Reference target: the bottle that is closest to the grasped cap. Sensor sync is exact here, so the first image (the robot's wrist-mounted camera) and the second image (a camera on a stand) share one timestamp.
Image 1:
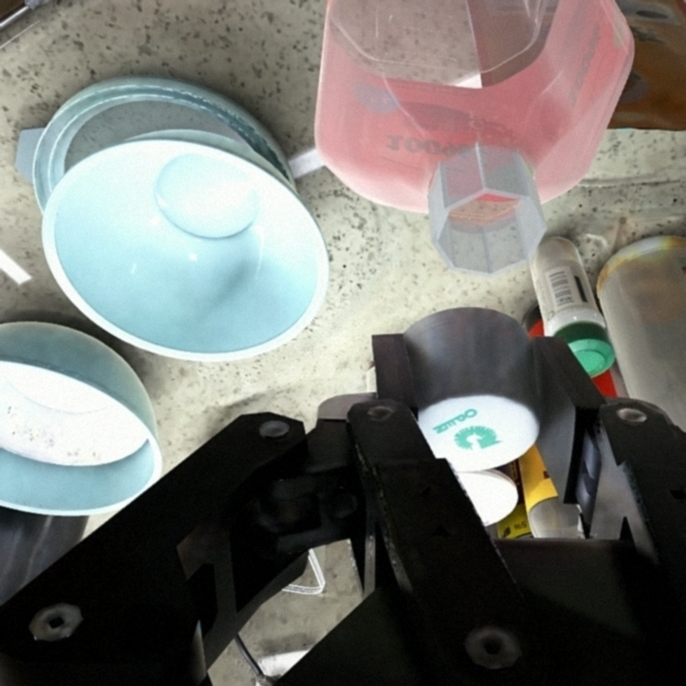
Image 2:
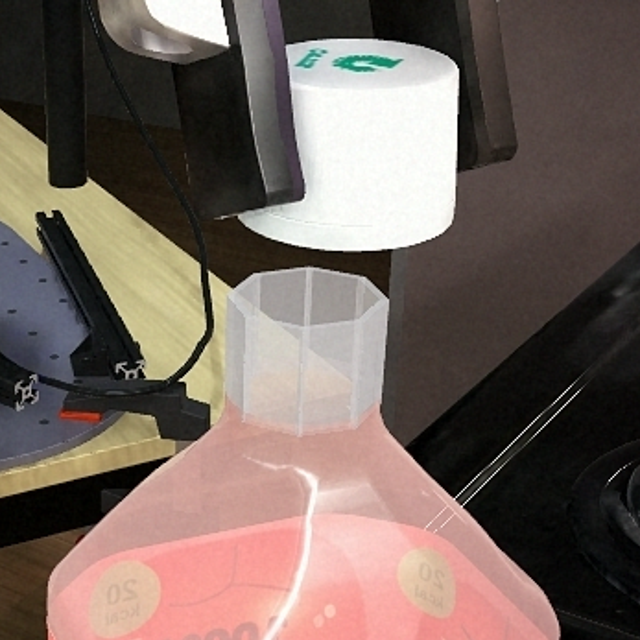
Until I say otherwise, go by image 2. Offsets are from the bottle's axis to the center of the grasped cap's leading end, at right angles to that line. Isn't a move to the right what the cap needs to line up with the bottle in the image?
No
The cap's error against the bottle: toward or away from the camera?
Toward
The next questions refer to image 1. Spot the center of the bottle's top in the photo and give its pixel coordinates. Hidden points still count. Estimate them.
(488, 235)
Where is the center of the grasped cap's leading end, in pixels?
(461, 355)
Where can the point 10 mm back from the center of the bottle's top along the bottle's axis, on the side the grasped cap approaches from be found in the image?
(492, 262)
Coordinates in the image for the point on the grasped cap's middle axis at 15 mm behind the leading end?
(468, 405)
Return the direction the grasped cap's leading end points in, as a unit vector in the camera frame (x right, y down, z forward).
[0.01, -0.73, 0.68]
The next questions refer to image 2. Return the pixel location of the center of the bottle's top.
(306, 297)
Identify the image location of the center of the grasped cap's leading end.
(342, 212)
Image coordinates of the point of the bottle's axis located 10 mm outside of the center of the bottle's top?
(309, 242)
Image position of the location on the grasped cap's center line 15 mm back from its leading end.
(350, 117)
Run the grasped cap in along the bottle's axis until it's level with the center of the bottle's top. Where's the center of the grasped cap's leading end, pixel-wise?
(334, 344)
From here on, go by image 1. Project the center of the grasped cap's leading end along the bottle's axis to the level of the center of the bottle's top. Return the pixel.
(454, 291)
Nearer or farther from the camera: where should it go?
nearer
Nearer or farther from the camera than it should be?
farther
